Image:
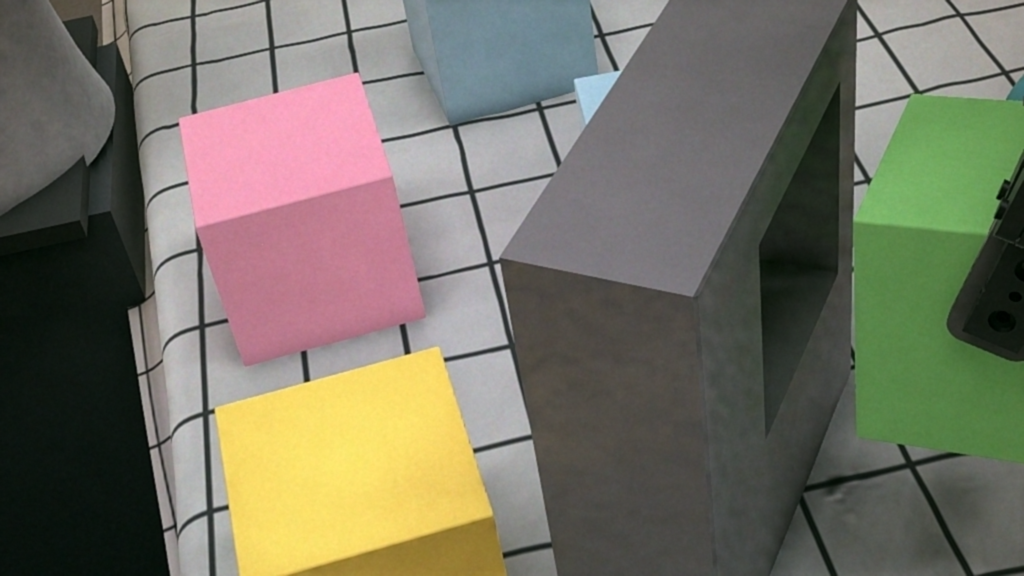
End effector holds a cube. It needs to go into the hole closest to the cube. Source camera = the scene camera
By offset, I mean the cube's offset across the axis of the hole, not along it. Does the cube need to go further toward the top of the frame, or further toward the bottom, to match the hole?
Further toward the bottom
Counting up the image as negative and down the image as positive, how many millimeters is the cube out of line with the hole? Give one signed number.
-3.6 mm
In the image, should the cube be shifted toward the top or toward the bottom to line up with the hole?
Toward the bottom
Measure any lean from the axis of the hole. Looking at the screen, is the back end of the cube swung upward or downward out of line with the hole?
upward
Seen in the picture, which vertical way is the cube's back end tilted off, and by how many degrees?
Up, 4°
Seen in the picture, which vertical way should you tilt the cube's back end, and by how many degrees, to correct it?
Down, 4°
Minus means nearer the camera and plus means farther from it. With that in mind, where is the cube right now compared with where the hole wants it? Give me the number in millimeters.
+2.9 mm
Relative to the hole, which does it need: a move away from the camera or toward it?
toward
